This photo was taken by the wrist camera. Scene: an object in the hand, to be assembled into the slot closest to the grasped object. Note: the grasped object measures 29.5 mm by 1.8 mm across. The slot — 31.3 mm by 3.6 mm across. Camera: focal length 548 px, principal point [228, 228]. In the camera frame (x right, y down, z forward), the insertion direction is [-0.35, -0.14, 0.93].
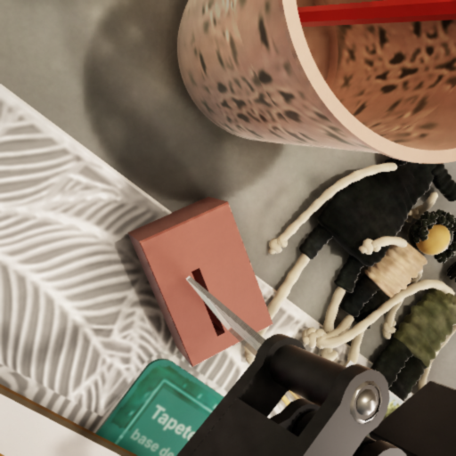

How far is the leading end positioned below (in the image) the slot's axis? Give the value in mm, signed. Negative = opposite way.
-1.3
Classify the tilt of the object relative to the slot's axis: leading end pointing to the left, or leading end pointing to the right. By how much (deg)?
right, 1°
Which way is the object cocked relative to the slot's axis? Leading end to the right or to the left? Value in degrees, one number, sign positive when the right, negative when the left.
+1
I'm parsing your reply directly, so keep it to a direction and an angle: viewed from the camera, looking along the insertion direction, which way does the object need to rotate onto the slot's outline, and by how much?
clockwise 16°
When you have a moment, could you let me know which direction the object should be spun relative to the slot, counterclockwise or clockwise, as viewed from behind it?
Clockwise
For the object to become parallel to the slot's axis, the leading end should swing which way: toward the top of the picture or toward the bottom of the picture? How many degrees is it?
0°
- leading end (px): [207, 301]
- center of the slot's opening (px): [208, 302]
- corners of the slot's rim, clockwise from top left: [191, 271], [199, 267], [224, 332], [217, 336]
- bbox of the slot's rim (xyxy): [191, 267, 224, 336]
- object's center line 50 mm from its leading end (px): [251, 341]
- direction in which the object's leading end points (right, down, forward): [-0.33, -0.14, 0.93]
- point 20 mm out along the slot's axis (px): [225, 316]
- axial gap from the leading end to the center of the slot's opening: 2.7 mm
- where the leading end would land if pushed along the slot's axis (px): [205, 300]
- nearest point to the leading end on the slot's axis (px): [210, 304]
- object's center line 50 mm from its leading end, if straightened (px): [254, 340]
